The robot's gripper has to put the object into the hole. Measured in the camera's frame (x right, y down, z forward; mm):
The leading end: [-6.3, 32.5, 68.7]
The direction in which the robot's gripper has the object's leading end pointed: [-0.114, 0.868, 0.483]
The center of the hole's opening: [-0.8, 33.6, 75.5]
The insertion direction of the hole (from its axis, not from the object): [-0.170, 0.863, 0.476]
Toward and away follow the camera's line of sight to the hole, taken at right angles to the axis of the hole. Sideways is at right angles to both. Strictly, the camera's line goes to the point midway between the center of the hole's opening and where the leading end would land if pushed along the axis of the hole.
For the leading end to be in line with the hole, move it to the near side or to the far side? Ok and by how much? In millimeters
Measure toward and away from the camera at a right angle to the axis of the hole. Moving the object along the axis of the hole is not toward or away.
6 mm to the far side

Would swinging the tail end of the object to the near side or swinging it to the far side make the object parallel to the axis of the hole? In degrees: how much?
1 degree to the far side

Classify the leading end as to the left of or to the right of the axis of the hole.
Left

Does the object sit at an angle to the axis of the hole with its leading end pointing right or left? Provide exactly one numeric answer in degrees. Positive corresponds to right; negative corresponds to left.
3
